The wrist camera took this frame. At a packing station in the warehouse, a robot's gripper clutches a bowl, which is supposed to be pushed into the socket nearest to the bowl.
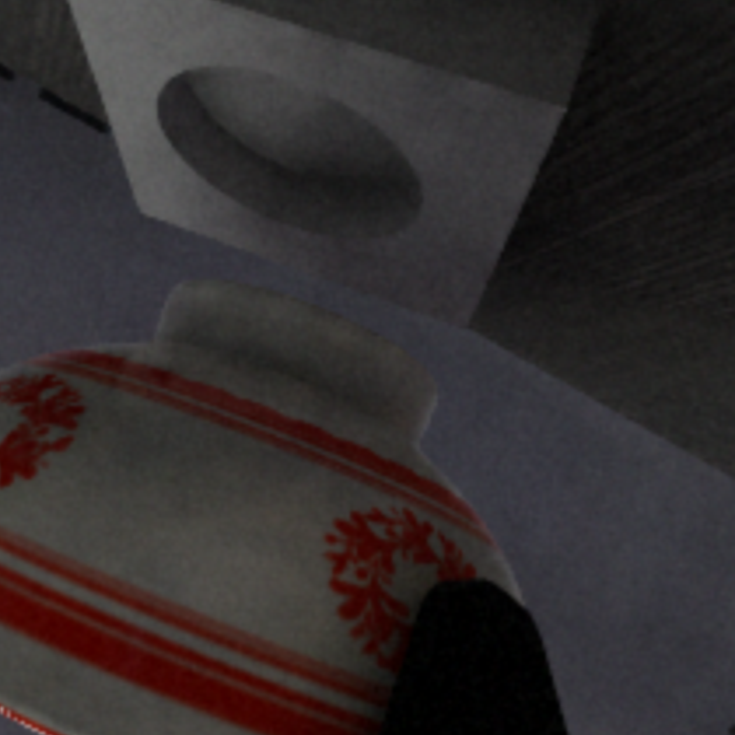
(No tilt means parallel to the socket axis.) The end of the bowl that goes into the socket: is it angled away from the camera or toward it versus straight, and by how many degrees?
Toward the camera, 5.2°
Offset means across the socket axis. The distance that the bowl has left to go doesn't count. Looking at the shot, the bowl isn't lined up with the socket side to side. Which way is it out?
Right
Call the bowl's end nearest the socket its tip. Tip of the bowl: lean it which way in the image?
Right
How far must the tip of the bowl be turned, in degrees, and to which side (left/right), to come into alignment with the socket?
1.6 degrees, right
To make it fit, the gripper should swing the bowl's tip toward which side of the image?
Right
